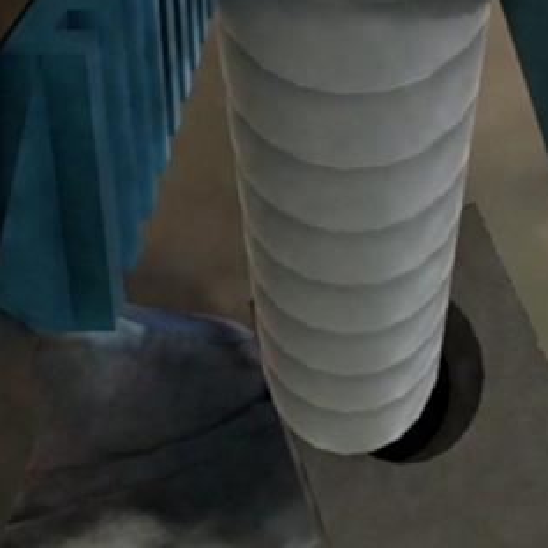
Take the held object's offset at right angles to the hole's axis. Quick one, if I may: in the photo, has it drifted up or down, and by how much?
Down, 1 mm
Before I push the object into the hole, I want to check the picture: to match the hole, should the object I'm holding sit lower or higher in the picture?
higher
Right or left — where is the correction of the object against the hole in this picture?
Right
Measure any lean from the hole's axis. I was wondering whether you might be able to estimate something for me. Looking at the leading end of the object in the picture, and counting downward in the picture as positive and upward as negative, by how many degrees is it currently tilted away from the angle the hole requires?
+18°
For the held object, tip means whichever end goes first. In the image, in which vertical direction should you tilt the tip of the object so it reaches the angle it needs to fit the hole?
Up
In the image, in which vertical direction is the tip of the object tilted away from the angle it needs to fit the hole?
Down
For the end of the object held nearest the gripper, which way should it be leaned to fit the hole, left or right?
right
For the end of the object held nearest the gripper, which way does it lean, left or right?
left
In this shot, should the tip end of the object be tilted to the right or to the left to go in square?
It should be tilted to the left.
